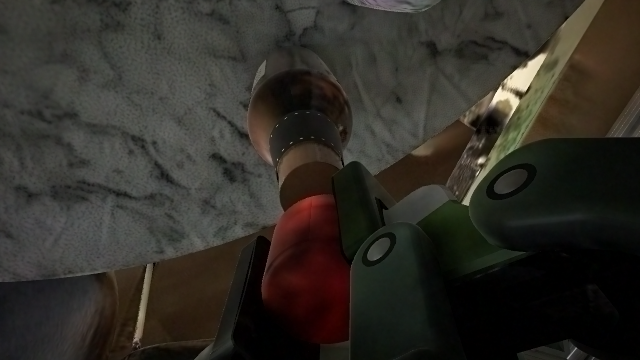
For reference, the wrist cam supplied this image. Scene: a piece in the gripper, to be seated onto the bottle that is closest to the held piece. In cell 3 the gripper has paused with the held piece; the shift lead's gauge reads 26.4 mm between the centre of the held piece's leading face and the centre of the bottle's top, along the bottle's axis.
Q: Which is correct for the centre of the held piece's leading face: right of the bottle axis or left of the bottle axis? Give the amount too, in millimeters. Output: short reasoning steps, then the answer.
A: Leading end at [327, 242], bottle at [315, 195]
Gap along the axis ≈ 26.4 mm
Pushed straight on, it lands at [316, 195]
Its miss has a component of 1.6 px right
Scale that way ≈ 3.41 px/mm
Offset = 1.6 / 3.41 = 0.5 mm
So: right, 0.5 mm

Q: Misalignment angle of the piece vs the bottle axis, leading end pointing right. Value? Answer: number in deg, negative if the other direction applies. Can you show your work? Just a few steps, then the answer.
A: Leading end at [327, 242]
20 mm back along its center line: [329, 298]
If it were straight, that would be at [338, 296]
The difference has a component of 8.6 px left
At about 5.14 px/mm, that's 8.6 / 5.14 = 1.7 mm
Its tail end leans asin(1.7 / 20) = 5° that way, so its leading end points right
So: 5
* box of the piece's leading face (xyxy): [272, 194, 380, 286]
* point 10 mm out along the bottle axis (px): [318, 211]
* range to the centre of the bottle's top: 12.6 cm
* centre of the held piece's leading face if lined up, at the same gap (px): [325, 243]
